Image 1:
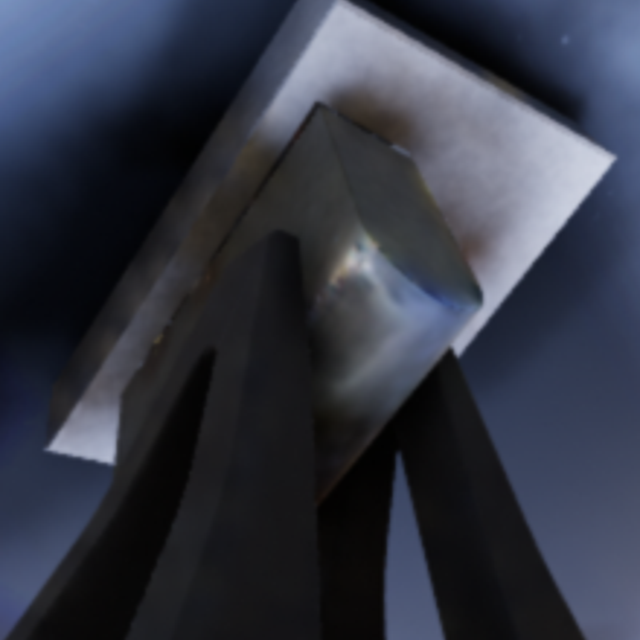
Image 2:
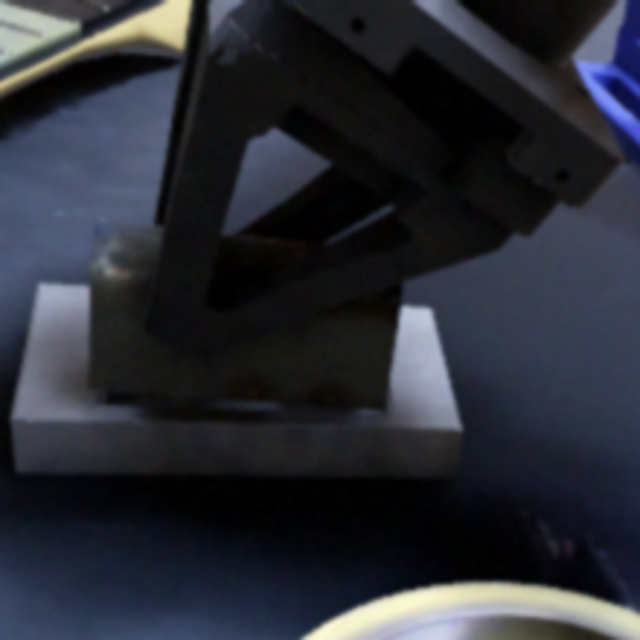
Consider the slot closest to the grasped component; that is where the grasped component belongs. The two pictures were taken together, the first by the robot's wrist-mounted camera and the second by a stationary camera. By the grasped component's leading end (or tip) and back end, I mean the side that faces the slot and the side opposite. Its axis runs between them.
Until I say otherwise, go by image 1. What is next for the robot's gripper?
Tilt the grasped component's back end 4 degrees right, pivoting on its leading end. Shift the grasped component 2 mm to the far side. Then guide it straight in.
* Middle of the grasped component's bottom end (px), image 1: (265, 281)
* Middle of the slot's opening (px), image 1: (264, 278)
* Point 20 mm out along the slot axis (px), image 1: (287, 371)
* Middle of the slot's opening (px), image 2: (251, 386)
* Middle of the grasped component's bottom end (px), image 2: (244, 378)
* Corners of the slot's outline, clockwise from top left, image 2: (100, 357), (389, 370), (397, 414), (94, 405)
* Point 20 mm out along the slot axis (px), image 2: (253, 311)
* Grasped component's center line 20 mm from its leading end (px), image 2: (250, 304)
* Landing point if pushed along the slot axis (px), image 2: (243, 389)
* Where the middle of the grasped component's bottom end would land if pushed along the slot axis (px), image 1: (262, 268)
